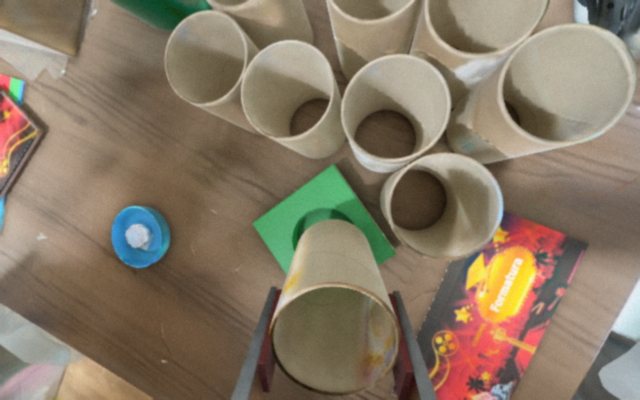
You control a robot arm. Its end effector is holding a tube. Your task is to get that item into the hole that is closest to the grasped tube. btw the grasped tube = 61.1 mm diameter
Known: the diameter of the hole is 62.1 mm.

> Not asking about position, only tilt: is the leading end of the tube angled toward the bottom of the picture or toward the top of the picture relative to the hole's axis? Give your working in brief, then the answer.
Leading end at (333, 254)
50 mm back along its center line: (333, 287)
If it were straight, that would be at (322, 274)
The difference has a component of 13.7 px toward the bottom of the picture
At about 1.55 px/mm, that's 13.7 / 1.55 = 8.8 mm
Its rear end leans asin(8.8 / 50) = 10° that way, so its leading end points toward the top of the picture
=> up
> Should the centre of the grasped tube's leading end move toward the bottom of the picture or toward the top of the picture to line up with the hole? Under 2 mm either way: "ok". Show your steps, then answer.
Leading end at (333, 254), hole at (324, 241)
Gap along the axis ≈ 21.3 mm
Pushed straight in, it lands at (336, 248)
Its miss has a component of 6.9 px toward the bottom of the picture
Scale that way ≈ 1.09 px/mm
Offset = 6.9 / 1.09 = 6.3 mm
=> up
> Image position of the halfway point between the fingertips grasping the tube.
(333, 304)
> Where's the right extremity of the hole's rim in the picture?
(359, 242)
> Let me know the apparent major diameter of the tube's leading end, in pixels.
74
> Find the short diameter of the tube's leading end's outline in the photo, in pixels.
68
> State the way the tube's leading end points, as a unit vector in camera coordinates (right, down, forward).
[0.05, -0.22, 0.98]
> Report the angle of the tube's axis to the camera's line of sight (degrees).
25
